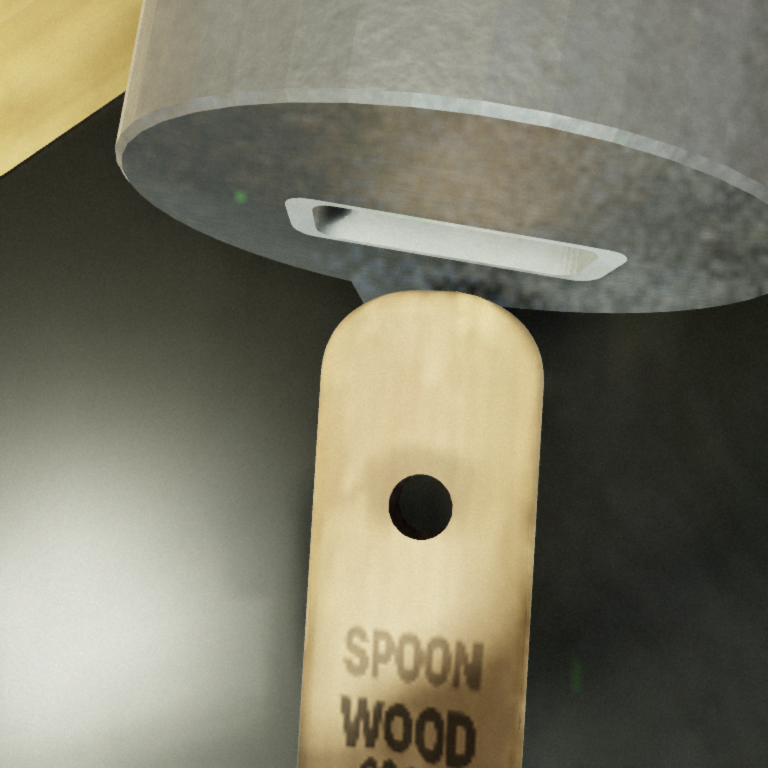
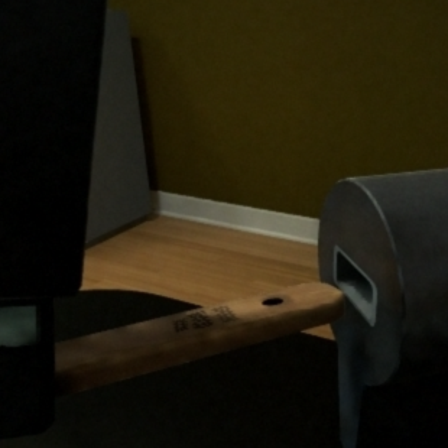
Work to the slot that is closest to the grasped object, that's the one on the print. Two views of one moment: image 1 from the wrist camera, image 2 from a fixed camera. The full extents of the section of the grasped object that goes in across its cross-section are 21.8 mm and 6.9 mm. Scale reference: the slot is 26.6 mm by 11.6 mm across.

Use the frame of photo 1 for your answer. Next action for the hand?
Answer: Tilt the grasped object's rear end 5.8° left, pivoting on its leading end. Twist it 11.7° clockwise, as seen from its rear end. Shift the grasped object 4 mm toward the camera. Then guide it straight in.
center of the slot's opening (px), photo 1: [451, 242]
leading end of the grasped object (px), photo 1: [436, 293]
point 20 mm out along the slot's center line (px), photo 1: [417, 450]
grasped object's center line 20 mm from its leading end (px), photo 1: [424, 494]
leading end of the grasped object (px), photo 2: [338, 296]
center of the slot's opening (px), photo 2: [353, 283]
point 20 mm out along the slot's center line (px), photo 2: [289, 293]
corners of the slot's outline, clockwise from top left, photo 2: [337, 248], [373, 286], [371, 322], [335, 281]
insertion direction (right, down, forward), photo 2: [0.94, -0.14, 0.31]
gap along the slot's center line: 4 mm
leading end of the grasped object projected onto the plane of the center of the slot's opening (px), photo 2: [352, 294]
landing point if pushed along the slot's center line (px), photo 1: [443, 251]
